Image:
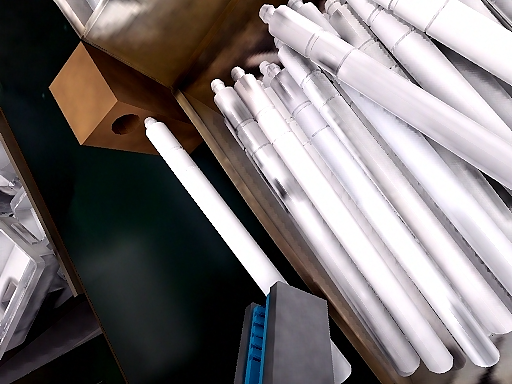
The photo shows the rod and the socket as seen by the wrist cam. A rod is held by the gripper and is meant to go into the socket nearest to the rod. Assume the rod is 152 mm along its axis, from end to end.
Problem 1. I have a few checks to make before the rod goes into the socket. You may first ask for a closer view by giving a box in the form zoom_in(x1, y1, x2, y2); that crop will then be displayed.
zoom_in(60, 80, 190, 210)
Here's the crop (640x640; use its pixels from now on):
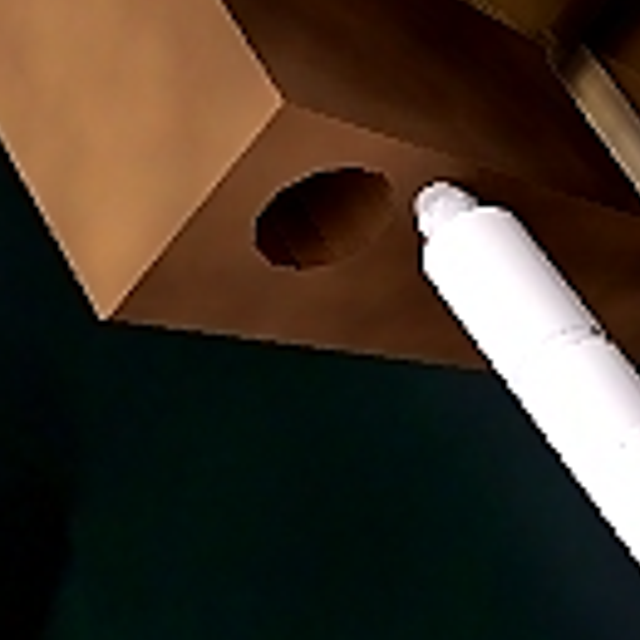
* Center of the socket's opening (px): (327, 219)
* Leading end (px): (437, 201)
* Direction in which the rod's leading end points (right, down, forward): [-0.61, -0.72, 0.34]
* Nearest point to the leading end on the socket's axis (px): (334, 231)
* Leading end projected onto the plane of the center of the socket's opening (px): (430, 190)
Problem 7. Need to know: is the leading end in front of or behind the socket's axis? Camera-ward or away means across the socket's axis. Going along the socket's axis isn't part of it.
Behind
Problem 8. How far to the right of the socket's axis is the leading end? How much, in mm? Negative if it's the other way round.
11.1
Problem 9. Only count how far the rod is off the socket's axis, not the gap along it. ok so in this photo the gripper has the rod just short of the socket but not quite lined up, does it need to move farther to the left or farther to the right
farther to the left
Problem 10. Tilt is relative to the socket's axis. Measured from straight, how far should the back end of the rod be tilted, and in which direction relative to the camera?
8.6°, away from the camera
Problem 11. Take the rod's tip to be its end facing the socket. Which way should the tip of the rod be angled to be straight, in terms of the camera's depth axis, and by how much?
Toward the camera, 8.6°
